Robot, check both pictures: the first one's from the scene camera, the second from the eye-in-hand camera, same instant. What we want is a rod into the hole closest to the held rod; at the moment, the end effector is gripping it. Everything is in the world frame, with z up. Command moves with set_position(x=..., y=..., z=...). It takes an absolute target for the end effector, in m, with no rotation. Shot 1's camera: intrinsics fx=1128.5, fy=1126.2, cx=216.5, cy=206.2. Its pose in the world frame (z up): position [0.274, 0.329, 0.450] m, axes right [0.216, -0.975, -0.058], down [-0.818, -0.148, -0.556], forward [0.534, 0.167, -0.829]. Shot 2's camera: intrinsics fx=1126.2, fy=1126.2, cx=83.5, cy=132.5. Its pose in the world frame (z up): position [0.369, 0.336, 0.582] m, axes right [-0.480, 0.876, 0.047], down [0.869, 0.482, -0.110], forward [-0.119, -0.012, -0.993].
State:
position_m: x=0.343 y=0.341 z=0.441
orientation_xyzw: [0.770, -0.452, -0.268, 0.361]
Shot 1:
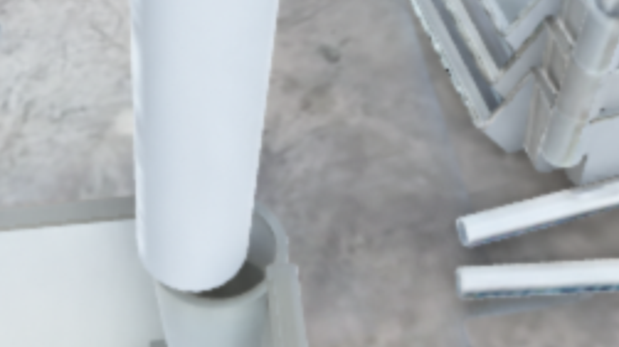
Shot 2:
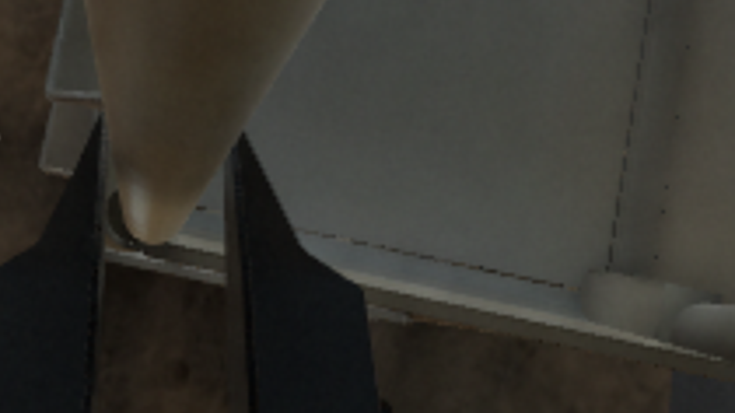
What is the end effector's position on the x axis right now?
0.343 m

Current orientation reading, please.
[0.770, -0.452, -0.268, 0.361]
